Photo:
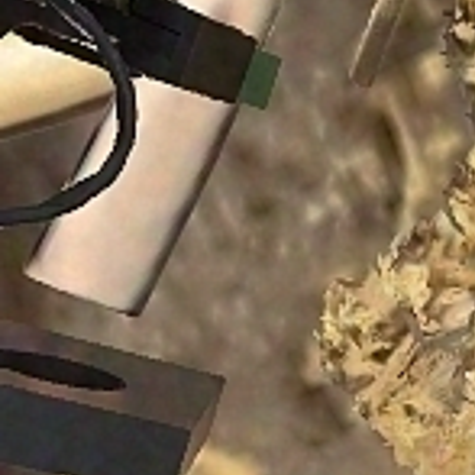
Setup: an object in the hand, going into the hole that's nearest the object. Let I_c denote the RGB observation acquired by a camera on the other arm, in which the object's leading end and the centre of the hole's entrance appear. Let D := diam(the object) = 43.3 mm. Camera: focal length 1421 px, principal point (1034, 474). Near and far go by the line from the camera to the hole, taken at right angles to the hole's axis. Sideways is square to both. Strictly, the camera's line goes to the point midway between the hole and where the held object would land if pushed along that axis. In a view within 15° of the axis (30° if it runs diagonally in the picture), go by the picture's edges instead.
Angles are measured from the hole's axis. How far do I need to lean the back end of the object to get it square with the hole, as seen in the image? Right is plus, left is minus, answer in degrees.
-9°
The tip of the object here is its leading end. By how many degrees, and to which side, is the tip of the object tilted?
9° to the left
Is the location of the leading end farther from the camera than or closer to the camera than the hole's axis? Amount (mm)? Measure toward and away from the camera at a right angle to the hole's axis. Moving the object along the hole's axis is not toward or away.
Hard to tell from this view: probably between 4.0 mm closer and 21.0 mm farther. I'd look again from closer, or from another side.
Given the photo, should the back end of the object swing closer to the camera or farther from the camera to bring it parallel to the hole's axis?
Closer
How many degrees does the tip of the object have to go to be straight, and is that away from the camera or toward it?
7°, away from the camera
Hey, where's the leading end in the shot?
(81, 295)
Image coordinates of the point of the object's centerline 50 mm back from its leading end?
(136, 185)
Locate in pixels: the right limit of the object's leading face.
(140, 319)
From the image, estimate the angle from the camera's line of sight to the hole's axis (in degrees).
77°
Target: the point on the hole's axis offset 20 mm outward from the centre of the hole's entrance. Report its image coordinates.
(71, 324)
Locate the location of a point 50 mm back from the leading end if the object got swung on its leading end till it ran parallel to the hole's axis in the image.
(115, 178)
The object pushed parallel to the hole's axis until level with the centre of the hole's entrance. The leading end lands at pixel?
(59, 370)
